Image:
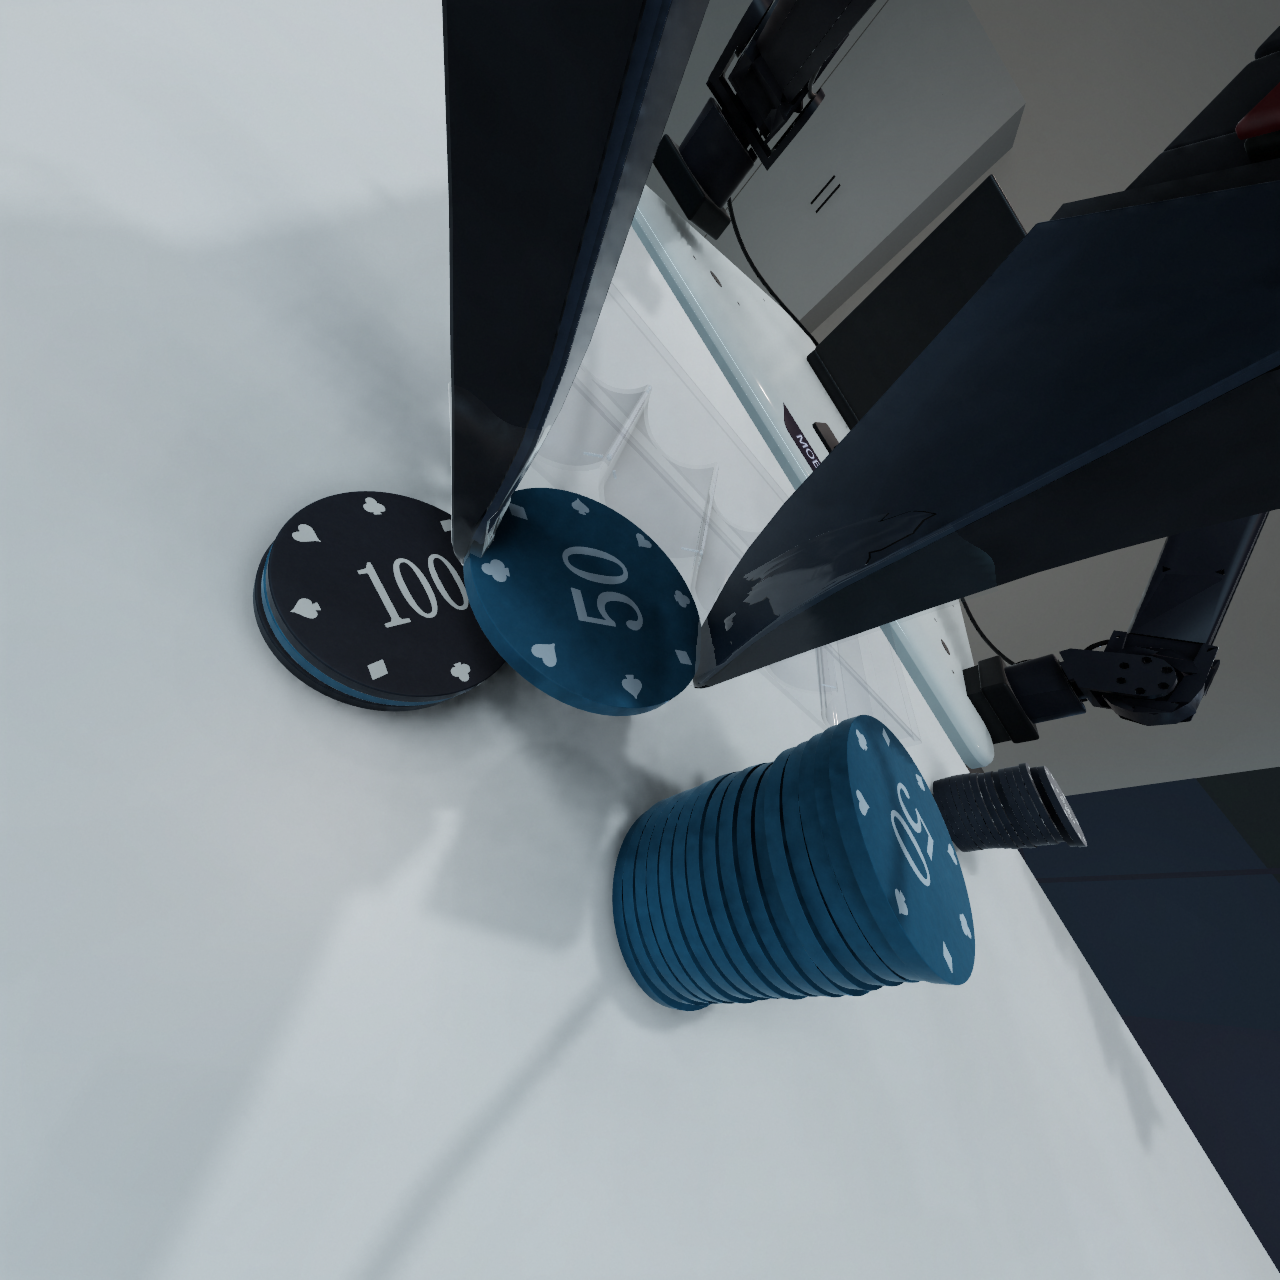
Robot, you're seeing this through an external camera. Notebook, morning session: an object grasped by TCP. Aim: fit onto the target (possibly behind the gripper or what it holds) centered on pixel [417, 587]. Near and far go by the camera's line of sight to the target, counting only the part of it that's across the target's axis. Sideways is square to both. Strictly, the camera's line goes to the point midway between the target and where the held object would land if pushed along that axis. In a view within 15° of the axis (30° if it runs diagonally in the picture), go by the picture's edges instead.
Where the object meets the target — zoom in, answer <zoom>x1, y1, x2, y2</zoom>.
<zoom>0, 270, 730, 1000</zoom>
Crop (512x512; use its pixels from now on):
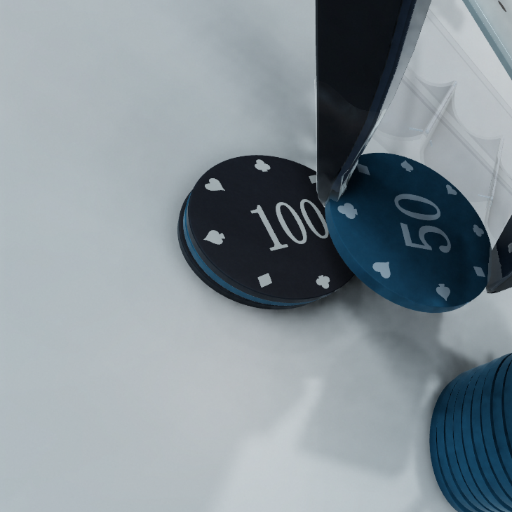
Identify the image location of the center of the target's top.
(292, 222)
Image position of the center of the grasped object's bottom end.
(416, 230)
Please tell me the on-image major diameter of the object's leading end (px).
182 px
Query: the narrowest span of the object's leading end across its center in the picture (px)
123 px
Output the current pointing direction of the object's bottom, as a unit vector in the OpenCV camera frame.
[-0.56, 0.50, 0.66]
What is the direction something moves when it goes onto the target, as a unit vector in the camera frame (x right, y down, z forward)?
[-0.67, 0.40, 0.63]
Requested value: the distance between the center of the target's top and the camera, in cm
8.3 cm
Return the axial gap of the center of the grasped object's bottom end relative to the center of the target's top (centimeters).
2.4 cm
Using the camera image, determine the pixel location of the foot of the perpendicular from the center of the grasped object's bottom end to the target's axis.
(335, 163)
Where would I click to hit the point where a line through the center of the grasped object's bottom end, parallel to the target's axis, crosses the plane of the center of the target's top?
(362, 271)
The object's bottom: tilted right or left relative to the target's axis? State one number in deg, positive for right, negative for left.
8
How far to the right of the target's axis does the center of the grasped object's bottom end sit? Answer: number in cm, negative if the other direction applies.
2.0
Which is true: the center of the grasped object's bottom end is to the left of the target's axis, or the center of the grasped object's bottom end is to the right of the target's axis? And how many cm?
Right, 2.0 cm
